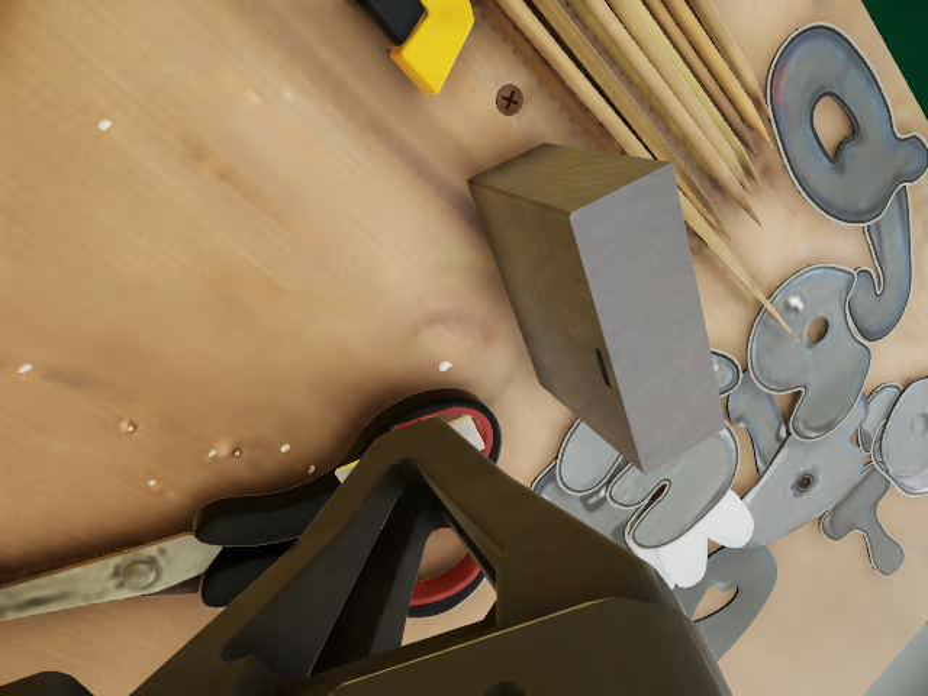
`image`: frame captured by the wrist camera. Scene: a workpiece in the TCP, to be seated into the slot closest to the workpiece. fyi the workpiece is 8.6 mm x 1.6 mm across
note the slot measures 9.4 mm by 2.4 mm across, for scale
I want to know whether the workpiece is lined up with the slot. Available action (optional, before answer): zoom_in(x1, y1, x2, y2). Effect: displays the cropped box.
zoom_in(440, 290, 670, 520)
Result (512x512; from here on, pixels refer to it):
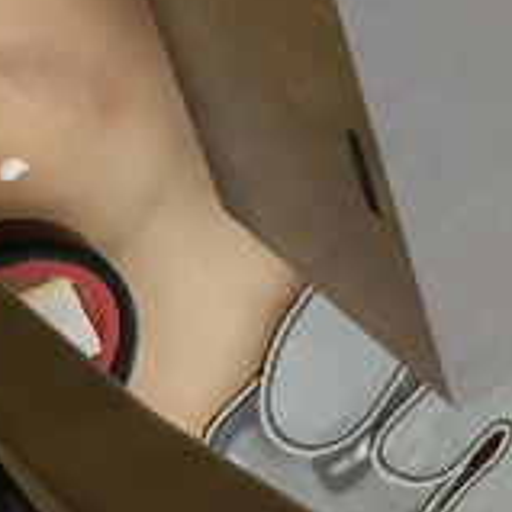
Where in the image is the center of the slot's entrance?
(362, 172)
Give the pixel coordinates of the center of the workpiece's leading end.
(85, 313)
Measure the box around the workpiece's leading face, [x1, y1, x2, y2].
[67, 273, 103, 352]
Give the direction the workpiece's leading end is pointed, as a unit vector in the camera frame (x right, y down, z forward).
[0.92, -0.39, -0.05]
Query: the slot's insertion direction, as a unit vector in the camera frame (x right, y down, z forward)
[0.87, -0.46, 0.17]
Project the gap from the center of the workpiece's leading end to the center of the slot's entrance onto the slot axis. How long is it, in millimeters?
26.7 mm
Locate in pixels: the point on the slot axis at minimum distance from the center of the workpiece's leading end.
(102, 316)
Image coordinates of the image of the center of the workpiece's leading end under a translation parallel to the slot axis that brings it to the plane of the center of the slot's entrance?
(329, 178)
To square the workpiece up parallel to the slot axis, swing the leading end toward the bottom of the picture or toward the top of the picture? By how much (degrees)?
up, 6 deg
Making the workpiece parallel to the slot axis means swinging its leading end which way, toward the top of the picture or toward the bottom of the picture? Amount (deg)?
up, 6 deg
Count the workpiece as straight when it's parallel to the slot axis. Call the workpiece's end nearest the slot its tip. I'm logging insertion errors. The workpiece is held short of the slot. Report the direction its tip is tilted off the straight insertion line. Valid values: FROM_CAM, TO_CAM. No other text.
TO_CAM
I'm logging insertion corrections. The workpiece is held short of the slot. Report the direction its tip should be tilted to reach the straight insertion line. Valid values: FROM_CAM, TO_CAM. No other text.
FROM_CAM
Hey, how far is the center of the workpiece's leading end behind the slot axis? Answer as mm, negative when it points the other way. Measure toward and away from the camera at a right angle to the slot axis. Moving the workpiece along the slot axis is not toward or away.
8.8
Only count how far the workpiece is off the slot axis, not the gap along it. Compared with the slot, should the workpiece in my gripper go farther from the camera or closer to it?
It should go closer to the camera.
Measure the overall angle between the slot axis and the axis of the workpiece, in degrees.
14 deg
